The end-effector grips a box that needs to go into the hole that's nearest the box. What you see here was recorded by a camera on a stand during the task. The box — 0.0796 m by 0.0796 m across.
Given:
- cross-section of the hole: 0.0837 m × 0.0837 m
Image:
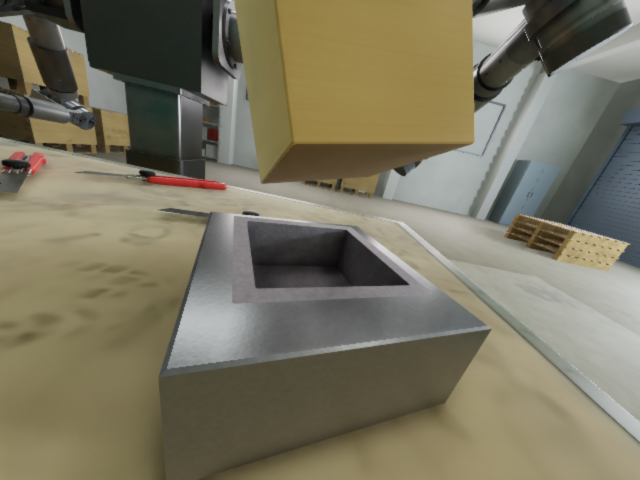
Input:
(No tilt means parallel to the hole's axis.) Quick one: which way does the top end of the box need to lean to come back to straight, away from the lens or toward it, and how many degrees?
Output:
Toward the lens, 12°

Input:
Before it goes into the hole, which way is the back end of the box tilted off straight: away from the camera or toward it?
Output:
The back end is tilted 12° away from the camera.

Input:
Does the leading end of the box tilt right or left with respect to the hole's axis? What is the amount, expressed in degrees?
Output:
Right, 20°

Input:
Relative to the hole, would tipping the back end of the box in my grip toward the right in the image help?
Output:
Yes

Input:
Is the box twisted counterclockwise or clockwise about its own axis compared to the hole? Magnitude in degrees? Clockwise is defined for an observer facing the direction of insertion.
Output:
Counterclockwise, 1°

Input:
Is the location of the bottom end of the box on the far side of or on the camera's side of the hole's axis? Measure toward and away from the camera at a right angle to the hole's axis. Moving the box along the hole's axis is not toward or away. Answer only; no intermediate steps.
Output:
Camera's side

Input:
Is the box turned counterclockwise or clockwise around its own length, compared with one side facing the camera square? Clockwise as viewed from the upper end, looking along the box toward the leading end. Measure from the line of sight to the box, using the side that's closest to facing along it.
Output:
Counterclockwise

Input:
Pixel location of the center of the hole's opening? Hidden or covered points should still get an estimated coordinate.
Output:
(317, 248)

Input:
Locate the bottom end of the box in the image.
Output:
(346, 167)

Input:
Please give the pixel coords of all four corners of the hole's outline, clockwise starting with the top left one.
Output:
(246, 220), (346, 229), (410, 285), (255, 288)

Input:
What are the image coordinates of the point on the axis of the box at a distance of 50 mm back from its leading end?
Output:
(337, 63)

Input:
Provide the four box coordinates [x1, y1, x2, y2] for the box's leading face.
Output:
[260, 143, 475, 184]

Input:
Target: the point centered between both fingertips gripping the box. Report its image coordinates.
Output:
(260, 18)

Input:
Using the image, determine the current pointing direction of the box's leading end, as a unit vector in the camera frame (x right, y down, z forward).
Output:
[0.11, 0.98, 0.13]

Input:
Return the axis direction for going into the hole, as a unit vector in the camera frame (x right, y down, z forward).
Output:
[-0.21, 0.91, 0.36]

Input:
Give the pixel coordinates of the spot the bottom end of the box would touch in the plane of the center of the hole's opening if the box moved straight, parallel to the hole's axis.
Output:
(325, 256)

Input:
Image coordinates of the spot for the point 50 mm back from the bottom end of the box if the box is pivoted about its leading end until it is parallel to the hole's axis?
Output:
(375, 51)
